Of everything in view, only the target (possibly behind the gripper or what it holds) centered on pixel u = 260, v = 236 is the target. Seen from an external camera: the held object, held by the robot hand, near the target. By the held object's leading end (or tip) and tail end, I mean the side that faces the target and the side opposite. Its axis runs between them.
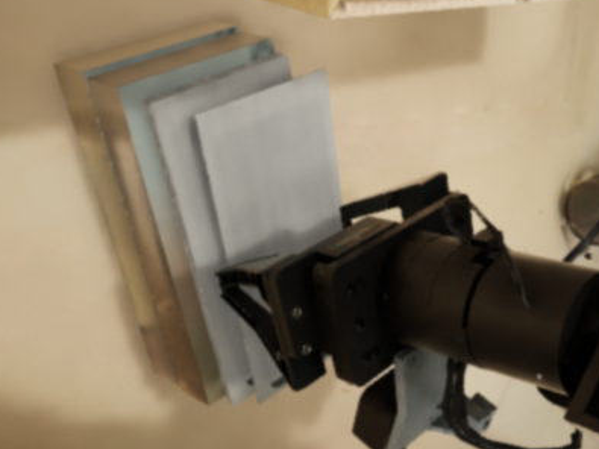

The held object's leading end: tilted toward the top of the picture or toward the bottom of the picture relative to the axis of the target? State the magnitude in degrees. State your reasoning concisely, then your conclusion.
Leading end at [289, 245]
10 mm back along its center line: [301, 251]
If it were straight, that would be at [301, 250]
The difference has a component of 0.6 px toward the bottom of the picture
At about 1.8 px/mm, that's 0.6 / 1.8 = 0.3 mm
Its tail end leans asin(0.3 / 10) = 2° that way, so its leading end points toward the top of the picture
Final answer: Up, 2°
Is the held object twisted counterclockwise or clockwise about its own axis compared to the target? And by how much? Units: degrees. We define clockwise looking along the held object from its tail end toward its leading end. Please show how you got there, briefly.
Across its leading end, its midline runs from [263, 90] to [309, 370]
Matched to the target, that would run from [261, 90] to [311, 369]
So it's rolled about 1° clockwise
Final answer: Clockwise, 1°
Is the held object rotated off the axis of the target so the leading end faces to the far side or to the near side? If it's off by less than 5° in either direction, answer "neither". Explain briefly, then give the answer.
If it were straight, the held object would be seen about 45° from end-on
It's seen about 46° from end-on
Its tail end leans 46 - 45 = 1° to the far side, so its leading end points to the near side
Final answer: neither
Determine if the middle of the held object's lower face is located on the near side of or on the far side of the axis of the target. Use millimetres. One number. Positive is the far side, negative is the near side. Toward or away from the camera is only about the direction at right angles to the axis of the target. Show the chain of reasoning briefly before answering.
Leading end at [289, 245], target at [260, 236]
Gap along the axis ≈ 4.8 mm
Pushed straight on, it lands at [283, 243]
Its miss has a component of 23.9 px to the far side
Scale that way ≈ 1.35 px/mm
Offset = 23.9 / 1.35 = 17.7 mm
Final answer: +17.7
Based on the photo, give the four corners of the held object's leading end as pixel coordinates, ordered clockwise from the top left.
[194, 115], [323, 68], [356, 339], [258, 404]
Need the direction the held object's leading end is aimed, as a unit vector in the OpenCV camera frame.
[-0.79, -0.36, 0.50]
